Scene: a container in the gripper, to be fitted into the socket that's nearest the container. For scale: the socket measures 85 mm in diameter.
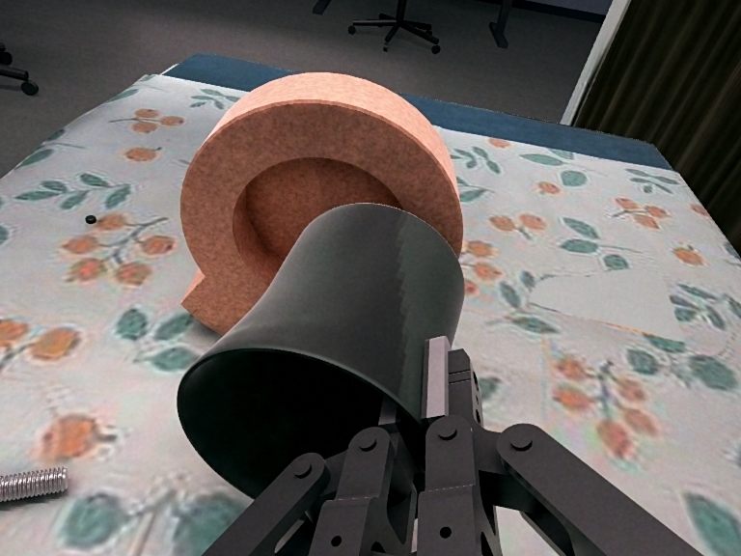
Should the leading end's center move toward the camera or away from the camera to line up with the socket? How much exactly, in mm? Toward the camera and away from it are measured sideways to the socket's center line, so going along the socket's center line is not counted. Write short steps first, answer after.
Leading end at (376, 280), socket at (321, 239)
Gap along the axis ≈ 13.9 mm
Pushed straight in, it lands at (378, 262)
Its miss has a component of 14.2 px away from the camera
Scale that way ≈ 1.66 px/mm
Offset = 14.2 / 1.66 = 8.6 mm
Answer: 8.6 mm toward

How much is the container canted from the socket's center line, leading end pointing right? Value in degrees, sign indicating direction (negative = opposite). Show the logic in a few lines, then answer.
Leading end at (376, 280)
50 mm back along its center line: (345, 353)
If it were straight, that would be at (371, 360)
The difference has a component of 26.5 px left
At about 2.54 px/mm, that's 26.5 / 2.54 = 10.4 mm
Its rear end leans asin(10.4 / 50) = 12° that way, so its leading end points right
Answer: +12

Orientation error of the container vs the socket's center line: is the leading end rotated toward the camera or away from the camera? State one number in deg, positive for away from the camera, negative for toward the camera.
+1

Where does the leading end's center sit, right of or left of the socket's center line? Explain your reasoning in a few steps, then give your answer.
Leading end at (376, 280), socket at (321, 239)
Gap along the axis ≈ 13.9 mm
Pushed straight in, it lands at (378, 262)
Its miss has a component of 59.5 px right
Scale that way ≈ 2.07 px/mm
Offset = 59.5 / 2.07 = 28.7 mm
Answer: right

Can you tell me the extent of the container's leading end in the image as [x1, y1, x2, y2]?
[295, 201, 464, 345]

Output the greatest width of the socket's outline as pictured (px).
180

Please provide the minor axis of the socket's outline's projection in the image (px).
145

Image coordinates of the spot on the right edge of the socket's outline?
(409, 252)

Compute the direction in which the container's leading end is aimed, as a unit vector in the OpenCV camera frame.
[0.26, -0.57, 0.78]

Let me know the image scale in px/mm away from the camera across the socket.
1.7

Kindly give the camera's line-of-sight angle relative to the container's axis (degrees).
39

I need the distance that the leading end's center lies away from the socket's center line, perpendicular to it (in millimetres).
30.1
